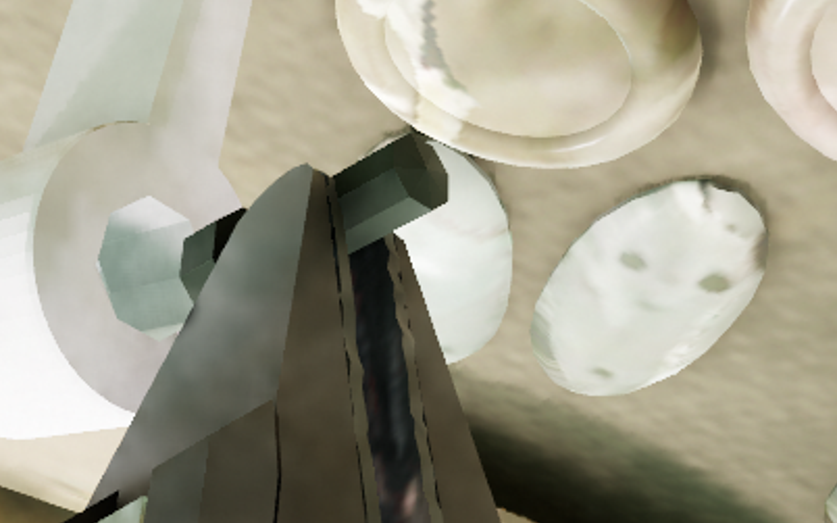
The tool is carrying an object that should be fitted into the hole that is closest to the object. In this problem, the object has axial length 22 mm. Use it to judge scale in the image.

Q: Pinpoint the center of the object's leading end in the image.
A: [222, 279]
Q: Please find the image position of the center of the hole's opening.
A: [154, 267]
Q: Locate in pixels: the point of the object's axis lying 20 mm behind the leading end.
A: [406, 179]
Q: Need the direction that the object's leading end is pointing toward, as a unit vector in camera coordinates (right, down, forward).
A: [-0.65, 0.38, 0.66]
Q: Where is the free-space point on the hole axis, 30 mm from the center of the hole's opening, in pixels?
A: [439, 200]
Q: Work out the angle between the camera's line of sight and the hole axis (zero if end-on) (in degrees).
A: 42°
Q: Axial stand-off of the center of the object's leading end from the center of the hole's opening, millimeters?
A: 7.0 mm
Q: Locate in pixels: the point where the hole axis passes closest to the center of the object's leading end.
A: [211, 254]
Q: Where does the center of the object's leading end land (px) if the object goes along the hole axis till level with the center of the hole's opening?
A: [164, 292]
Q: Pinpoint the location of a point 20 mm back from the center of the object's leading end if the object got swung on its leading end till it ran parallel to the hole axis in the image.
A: [417, 237]
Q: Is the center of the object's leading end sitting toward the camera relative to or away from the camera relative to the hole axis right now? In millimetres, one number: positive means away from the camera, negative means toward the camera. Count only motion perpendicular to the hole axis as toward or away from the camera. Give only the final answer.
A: +0.6
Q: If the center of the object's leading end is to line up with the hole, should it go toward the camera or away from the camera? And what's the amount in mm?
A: Toward, 0.6 mm
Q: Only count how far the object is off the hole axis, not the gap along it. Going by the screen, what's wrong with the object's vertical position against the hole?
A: It's low
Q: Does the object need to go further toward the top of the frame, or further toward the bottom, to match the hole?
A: Further toward the top
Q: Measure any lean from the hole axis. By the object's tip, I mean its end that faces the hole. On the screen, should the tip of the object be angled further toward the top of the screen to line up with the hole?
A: Yes
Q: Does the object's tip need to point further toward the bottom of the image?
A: No
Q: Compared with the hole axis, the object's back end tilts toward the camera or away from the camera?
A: Away
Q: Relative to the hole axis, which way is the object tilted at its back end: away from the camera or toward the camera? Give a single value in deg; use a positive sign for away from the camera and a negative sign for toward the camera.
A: +2
